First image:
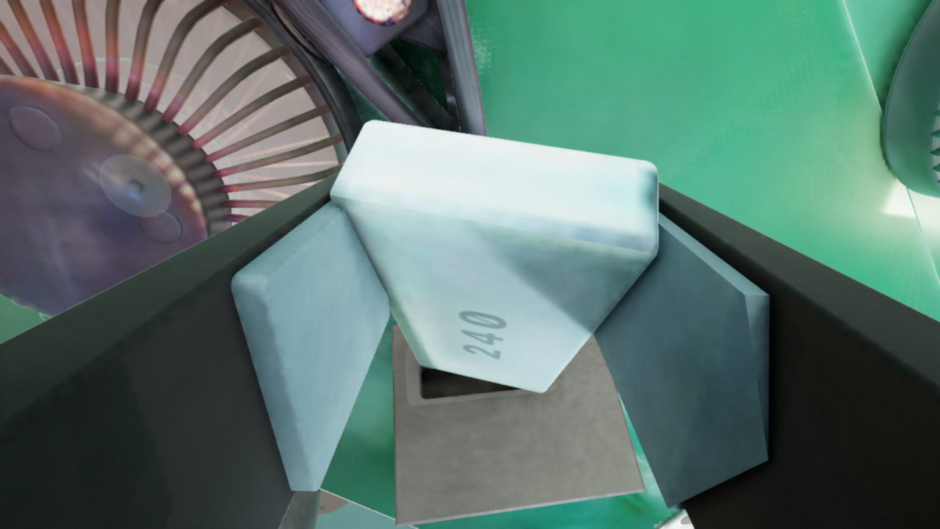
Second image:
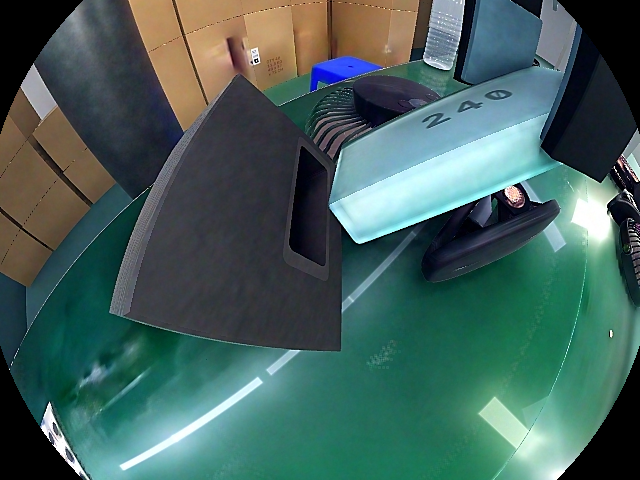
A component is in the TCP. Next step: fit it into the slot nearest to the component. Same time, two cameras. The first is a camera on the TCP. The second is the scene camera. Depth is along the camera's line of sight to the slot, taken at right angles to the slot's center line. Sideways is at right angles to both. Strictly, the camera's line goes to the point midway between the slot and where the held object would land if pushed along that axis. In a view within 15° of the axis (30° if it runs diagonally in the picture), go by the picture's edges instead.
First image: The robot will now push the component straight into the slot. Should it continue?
Not yet. Swing the component's rear end 5° right, pivoting on its leading end. Twist it 19° counterclockwise, as seen from its rear end. Then push it straight in.
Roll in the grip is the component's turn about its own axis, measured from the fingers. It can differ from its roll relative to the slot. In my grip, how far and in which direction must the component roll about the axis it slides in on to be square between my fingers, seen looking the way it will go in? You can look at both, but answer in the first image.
11° counterclockwise
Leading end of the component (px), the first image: [484, 356]
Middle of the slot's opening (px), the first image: [480, 367]
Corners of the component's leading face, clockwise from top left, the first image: [430, 322], [551, 348], [545, 395], [417, 365]
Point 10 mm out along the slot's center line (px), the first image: [483, 361]
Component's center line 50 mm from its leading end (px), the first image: [488, 296]
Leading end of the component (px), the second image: [346, 186]
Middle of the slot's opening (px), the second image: [312, 200]
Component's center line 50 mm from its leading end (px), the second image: [488, 124]
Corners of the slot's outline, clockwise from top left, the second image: [301, 144], [327, 170], [325, 268], [288, 248]
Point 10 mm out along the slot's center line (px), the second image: [335, 190]
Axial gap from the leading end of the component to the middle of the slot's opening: 1.41 cm
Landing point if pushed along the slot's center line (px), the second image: [312, 201]
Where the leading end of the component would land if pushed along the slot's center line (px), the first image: [480, 367]
